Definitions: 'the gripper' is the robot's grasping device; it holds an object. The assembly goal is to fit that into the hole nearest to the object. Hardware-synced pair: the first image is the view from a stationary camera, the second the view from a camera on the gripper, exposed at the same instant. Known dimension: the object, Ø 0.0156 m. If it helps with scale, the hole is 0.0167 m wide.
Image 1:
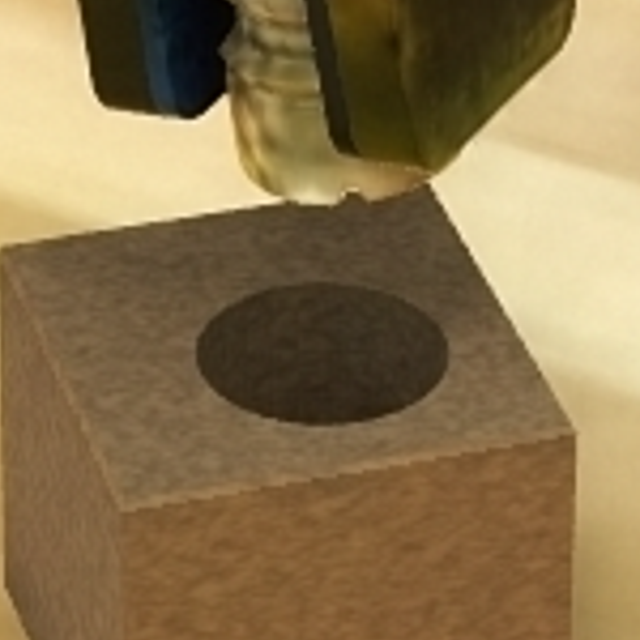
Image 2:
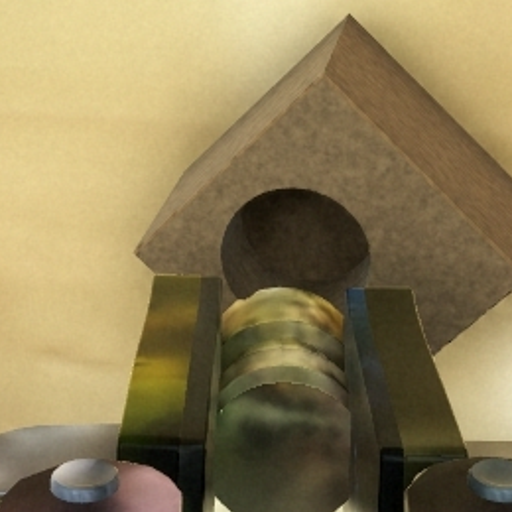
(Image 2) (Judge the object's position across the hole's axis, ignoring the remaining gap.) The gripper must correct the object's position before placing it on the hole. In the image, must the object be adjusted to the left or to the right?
To the left
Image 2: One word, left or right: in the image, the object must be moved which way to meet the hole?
left
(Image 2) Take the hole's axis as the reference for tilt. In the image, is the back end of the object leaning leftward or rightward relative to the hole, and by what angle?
Rightward, 8°
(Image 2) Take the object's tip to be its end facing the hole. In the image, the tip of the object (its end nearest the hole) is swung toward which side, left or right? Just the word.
left
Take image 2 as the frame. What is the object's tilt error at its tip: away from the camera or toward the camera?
The tip is off by 4° away from the camera.
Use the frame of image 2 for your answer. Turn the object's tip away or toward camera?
toward
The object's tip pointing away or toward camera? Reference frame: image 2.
away
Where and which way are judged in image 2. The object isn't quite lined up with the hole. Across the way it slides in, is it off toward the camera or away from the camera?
away
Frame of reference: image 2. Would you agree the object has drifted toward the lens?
No
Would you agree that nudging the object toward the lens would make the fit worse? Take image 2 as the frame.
No
